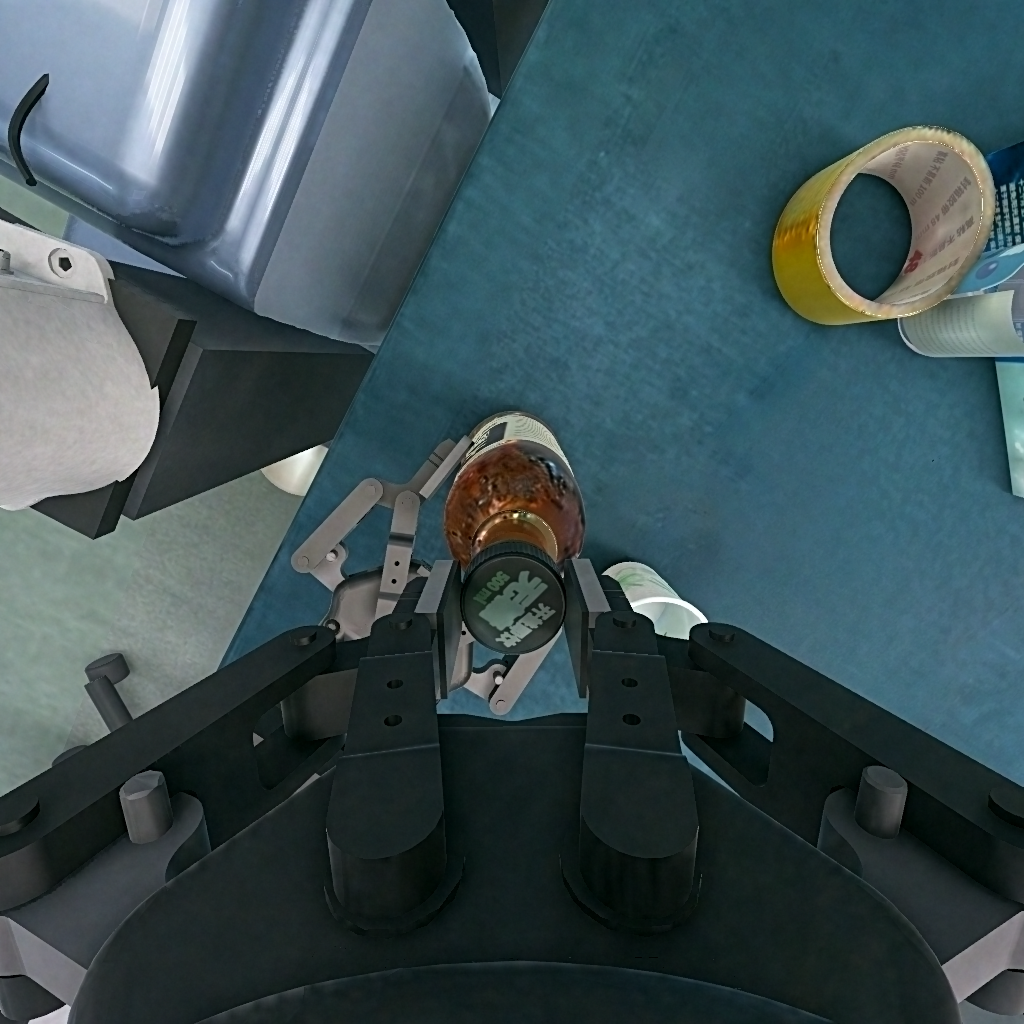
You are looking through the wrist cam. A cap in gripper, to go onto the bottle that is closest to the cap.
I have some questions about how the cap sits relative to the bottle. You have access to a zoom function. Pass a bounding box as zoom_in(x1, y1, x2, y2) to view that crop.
zoom_in(400, 460, 580, 640)
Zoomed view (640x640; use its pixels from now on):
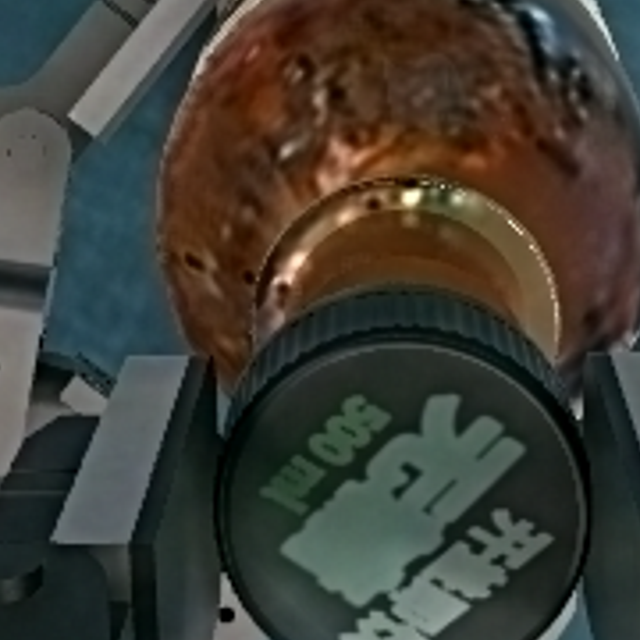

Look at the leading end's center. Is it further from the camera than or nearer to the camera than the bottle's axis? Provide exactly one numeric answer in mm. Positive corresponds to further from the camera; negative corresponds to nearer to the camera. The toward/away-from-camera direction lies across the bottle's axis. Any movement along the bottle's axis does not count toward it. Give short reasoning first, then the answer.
Leading end at (399, 454), bottle at (405, 376)
Gap along the axis ≈ 24.8 mm
Pushed straight on, it lands at (407, 353)
Its miss has a component of 23.6 px nearer to the camera
Scale that way ≈ 9.44 px/mm
Offset = 23.6 / 9.44 = 2.5 mm
Answer: -2.5

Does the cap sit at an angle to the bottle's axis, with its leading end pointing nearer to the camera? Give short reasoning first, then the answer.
If it were straight, the cap would be seen about 24° from end-on
It's seen about 17° from end-on
Its back end leans 24 - 17 = 7° nearer to the camera, so its leading end points further from the camera
Answer: No

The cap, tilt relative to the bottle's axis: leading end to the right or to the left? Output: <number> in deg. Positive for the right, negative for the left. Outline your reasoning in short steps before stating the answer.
Leading end at (399, 454)
10 mm back along its center line: (399, 490)
If it were straight, that would be at (395, 504)
The difference has a component of 2.3 px to the right
At about 12.25 px/mm, that's 2.3 / 12.25 = 0.2 mm
Its back end leans asin(0.2 / 10) = 1° that way, so its leading end points to the left
Answer: -1

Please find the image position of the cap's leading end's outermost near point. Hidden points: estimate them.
(412, 281)

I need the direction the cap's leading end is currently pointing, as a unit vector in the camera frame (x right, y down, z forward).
[0.00, -0.16, 0.99]

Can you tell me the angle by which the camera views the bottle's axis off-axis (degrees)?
21°

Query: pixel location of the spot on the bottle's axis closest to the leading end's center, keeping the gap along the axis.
(397, 481)

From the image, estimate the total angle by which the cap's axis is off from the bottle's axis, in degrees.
7°
